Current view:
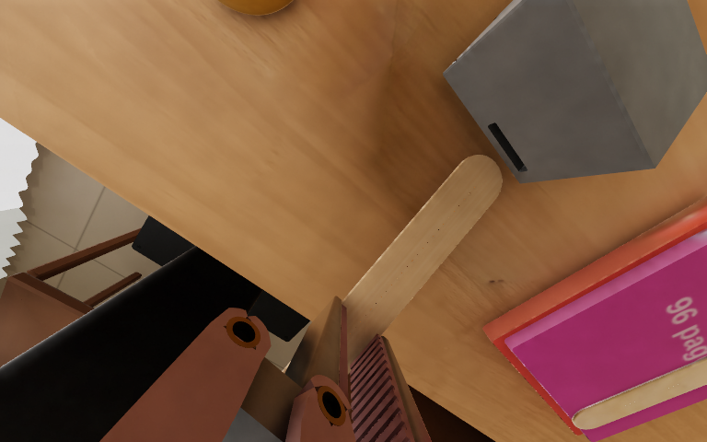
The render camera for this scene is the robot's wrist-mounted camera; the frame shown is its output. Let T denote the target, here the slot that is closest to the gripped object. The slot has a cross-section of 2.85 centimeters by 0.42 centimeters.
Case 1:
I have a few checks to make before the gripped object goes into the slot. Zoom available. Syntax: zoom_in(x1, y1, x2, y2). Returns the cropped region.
zoom_in(370, 90, 630, 350)
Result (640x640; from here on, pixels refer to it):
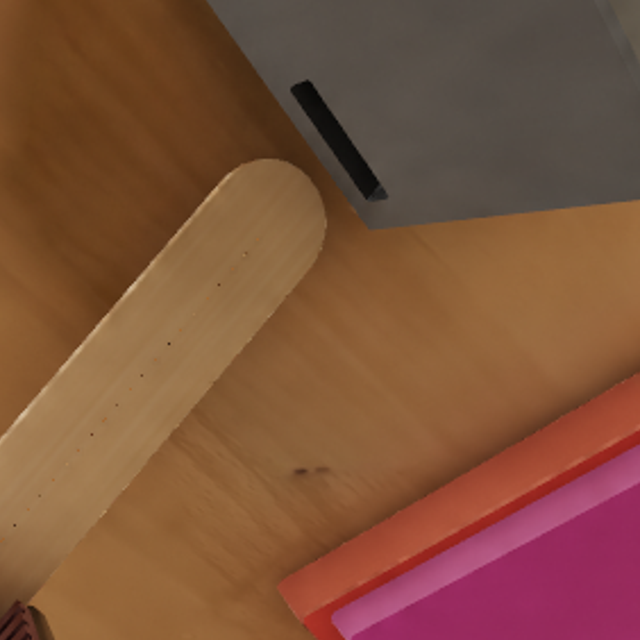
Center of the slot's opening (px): (340, 143)
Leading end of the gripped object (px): (306, 178)
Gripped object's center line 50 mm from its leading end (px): (143, 368)
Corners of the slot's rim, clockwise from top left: (287, 87), (308, 78), (390, 198), (367, 202)
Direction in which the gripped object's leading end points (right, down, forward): [0.66, -0.75, 0.04]
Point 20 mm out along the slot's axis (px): (277, 219)
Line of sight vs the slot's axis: 47°
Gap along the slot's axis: 3 mm
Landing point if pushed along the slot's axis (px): (316, 166)
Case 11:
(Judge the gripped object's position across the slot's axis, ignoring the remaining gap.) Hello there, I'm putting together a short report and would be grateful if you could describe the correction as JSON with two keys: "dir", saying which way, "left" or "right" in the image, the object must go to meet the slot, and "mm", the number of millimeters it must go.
{"dir": "right", "mm": 1}
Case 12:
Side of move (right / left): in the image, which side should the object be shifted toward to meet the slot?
Right
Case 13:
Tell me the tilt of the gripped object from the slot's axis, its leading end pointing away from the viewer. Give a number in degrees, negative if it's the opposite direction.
-6
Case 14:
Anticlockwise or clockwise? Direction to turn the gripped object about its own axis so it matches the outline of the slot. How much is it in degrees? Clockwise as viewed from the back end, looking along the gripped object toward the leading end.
Clockwise, 3°
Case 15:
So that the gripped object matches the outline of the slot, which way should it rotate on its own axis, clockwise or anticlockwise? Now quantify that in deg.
Clockwise, 3°
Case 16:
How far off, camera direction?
8 mm too far from the camera.
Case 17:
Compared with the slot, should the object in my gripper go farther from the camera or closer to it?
It should go closer to the camera.
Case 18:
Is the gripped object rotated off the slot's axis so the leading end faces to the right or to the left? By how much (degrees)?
Right, 1°
